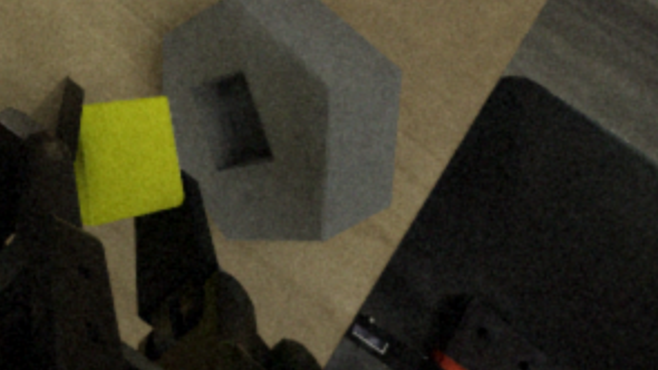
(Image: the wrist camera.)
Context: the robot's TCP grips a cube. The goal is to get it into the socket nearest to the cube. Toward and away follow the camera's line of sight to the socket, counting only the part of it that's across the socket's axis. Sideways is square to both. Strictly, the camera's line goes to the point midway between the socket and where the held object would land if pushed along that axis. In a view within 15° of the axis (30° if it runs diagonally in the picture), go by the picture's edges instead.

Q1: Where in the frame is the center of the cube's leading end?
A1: (150, 151)
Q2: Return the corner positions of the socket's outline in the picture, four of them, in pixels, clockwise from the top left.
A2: (190, 88), (241, 67), (274, 161), (216, 171)
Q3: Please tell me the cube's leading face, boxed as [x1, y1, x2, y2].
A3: [121, 95, 186, 204]
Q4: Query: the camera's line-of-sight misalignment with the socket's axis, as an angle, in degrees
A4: 49.9°
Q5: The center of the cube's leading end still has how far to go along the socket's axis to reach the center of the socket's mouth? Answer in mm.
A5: 33 mm
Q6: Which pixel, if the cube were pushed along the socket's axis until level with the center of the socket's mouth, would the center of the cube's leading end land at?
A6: (230, 127)
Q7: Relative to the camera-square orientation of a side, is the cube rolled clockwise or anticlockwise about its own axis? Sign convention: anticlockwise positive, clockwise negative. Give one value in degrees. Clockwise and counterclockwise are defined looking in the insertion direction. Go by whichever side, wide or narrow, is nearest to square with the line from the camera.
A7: -1.3
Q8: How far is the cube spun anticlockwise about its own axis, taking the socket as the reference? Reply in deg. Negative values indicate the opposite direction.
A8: -4.0
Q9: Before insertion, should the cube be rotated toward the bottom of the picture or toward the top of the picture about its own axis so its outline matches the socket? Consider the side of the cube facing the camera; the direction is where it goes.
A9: up
